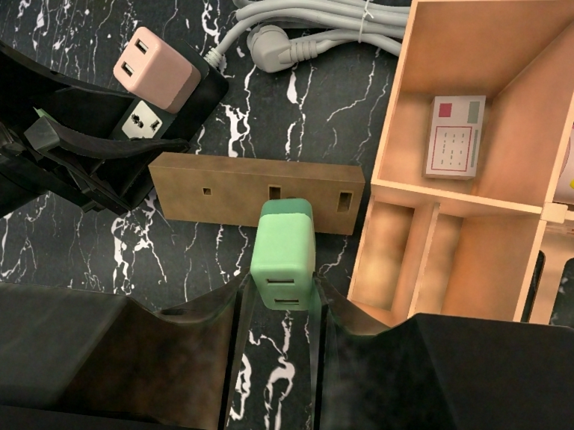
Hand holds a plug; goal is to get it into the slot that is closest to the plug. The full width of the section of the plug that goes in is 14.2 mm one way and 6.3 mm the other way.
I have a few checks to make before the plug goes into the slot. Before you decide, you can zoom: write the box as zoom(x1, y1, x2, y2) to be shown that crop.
zoom(230, 150, 340, 260)
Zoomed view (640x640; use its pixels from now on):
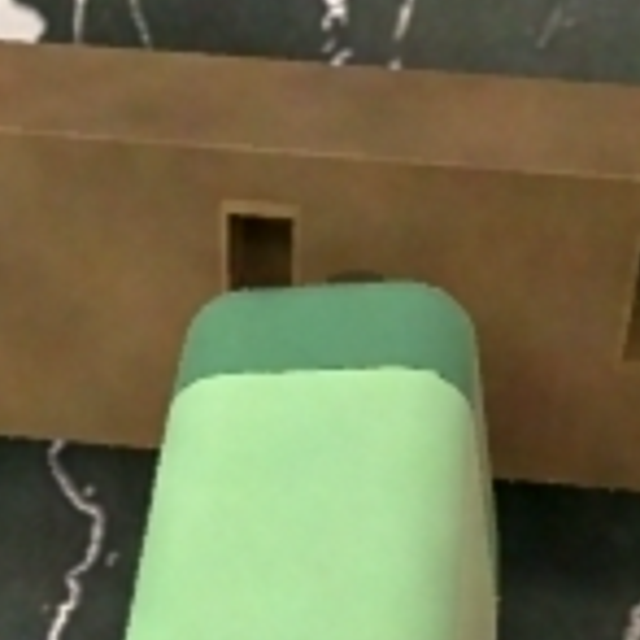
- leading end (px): (364,319)
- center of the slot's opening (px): (260,274)
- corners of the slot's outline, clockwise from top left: (227,212), (294,218), (291,332), (228,327)
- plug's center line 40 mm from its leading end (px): (332,618)
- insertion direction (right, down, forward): [0.09, -0.61, 0.79]
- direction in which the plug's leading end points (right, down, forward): [0.09, -0.70, 0.71]
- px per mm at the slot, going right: 9.1
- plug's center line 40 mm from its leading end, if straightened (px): (330,581)
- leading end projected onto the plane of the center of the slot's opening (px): (367,298)
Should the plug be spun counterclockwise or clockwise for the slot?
Clockwise
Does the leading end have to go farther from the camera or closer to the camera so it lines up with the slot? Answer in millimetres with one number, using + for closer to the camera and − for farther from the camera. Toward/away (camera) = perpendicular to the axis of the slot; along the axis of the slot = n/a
+0.7
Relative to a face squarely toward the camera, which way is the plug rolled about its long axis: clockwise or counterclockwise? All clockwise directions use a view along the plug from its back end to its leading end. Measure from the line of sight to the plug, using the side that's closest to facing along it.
counterclockwise
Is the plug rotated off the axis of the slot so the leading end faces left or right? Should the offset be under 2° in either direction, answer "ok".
ok
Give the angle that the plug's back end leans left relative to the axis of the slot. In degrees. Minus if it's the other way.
-1
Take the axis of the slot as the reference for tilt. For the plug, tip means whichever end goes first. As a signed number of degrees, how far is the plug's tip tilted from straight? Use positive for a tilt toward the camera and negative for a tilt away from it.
+7°
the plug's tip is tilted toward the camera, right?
yes
